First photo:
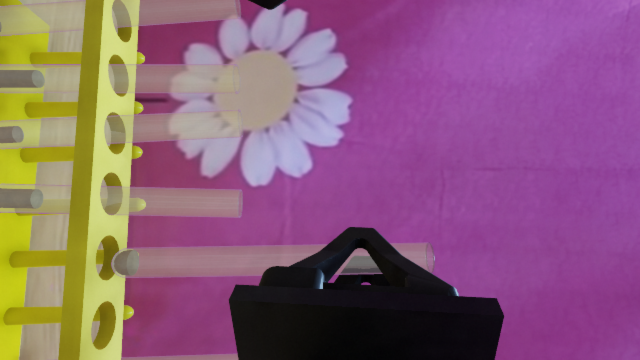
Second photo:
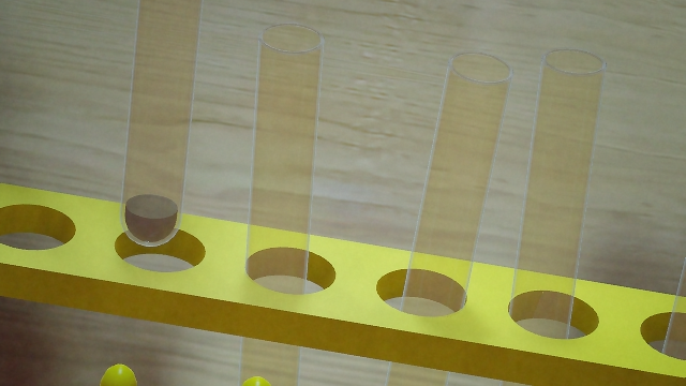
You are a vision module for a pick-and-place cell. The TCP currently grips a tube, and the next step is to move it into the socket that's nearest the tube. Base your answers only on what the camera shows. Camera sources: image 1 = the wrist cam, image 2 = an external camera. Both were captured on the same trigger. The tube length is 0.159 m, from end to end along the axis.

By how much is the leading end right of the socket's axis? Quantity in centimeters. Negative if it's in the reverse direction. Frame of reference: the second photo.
-0.3

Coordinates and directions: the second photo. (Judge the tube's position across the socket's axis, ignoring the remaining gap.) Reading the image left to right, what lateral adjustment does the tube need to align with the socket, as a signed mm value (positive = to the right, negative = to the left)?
+3 mm

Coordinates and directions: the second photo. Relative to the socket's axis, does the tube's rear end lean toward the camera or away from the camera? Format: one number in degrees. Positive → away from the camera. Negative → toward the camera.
+2

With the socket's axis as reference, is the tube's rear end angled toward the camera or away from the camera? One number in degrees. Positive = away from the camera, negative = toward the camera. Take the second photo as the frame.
+2

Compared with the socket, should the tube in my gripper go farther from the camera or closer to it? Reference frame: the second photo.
It should go farther from the camera.

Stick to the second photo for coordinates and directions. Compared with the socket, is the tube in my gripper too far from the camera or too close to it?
It's too close to the camera.
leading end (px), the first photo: (113, 263)
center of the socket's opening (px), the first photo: (108, 257)
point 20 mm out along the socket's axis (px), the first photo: (148, 256)
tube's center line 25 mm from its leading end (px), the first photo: (162, 262)
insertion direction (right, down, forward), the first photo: [-1.00, 0.03, -0.02]
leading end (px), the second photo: (148, 242)
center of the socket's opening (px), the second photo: (160, 248)
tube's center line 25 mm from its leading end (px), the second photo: (156, 150)
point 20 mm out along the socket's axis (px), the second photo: (167, 177)
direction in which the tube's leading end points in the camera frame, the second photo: [-0.11, 0.89, 0.45]
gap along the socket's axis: 0.2 cm
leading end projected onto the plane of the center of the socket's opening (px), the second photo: (147, 250)
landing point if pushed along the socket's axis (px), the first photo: (109, 263)

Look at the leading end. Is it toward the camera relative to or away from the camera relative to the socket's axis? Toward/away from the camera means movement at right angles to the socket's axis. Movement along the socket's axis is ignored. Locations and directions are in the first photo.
away

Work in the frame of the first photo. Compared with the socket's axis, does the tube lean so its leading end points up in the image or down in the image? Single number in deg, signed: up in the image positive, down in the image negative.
+1

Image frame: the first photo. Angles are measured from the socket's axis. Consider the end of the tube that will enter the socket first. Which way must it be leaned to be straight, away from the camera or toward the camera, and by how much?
Toward the camera, 2°

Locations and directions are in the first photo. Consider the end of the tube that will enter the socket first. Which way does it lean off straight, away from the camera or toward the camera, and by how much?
Away from the camera, 2°
